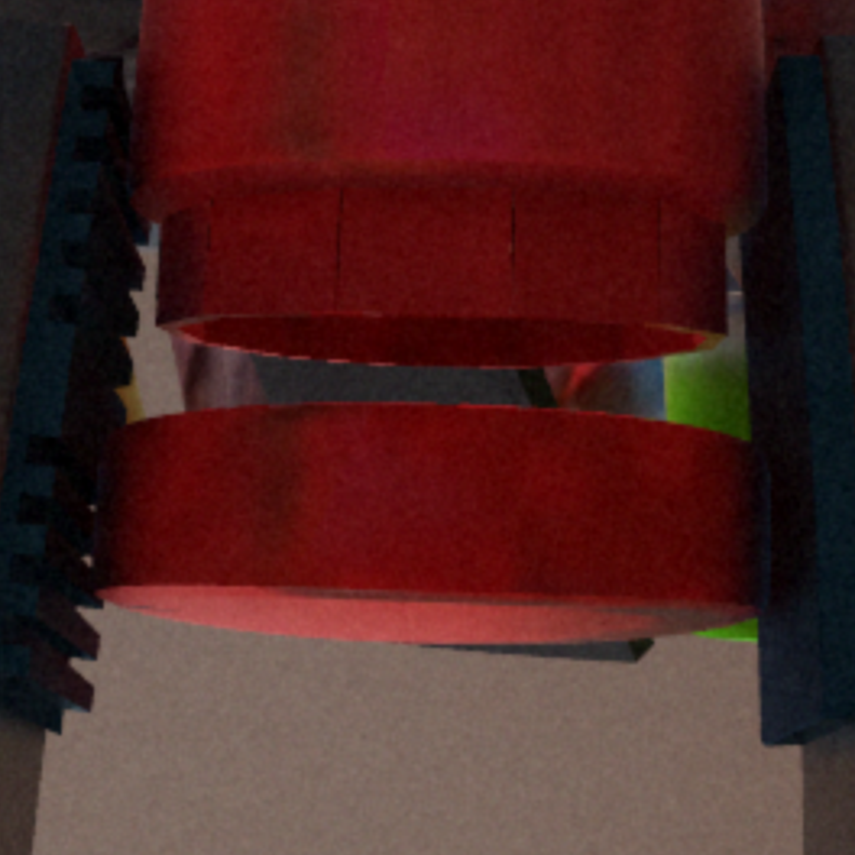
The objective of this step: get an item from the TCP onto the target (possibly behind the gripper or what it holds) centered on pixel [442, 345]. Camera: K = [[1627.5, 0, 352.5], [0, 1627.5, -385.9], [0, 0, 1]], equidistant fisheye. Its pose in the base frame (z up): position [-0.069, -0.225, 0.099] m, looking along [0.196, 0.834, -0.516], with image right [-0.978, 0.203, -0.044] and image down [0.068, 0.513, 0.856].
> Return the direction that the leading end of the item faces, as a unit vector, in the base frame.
[0.02, 0.15, -0.99]
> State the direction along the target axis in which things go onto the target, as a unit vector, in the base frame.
[0.00, 0.00, -1.00]
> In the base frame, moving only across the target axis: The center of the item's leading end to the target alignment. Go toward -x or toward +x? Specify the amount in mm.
-x, 0.3 mm
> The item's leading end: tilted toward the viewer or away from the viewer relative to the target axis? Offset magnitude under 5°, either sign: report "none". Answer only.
away
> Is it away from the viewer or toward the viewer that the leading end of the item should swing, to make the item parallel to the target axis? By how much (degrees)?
toward, 9°
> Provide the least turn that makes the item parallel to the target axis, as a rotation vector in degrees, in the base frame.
[-8, 1, 0]
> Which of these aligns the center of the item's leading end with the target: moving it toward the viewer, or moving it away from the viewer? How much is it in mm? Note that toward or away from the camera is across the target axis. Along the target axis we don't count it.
Hard to tell from this view: probably between 1.0 mm toward and 10.0 mm away. I'd look again from closer, or from another side.
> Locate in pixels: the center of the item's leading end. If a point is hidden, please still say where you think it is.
[434, 464]
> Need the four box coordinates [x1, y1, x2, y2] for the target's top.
[158, 312, 723, 367]
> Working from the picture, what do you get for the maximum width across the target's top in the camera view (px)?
565 px
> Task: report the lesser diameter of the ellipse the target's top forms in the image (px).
53 px
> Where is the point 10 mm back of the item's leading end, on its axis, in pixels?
[429, 598]
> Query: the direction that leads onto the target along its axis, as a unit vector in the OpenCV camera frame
[0.04, -0.86, 0.52]
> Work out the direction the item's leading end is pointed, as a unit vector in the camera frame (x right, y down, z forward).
[0.05, -0.77, 0.64]
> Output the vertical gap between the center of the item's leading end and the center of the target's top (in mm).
9.0 mm
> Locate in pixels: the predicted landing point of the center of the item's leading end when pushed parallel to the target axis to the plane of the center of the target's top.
[438, 344]
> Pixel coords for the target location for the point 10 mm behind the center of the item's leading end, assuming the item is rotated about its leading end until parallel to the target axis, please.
[429, 598]
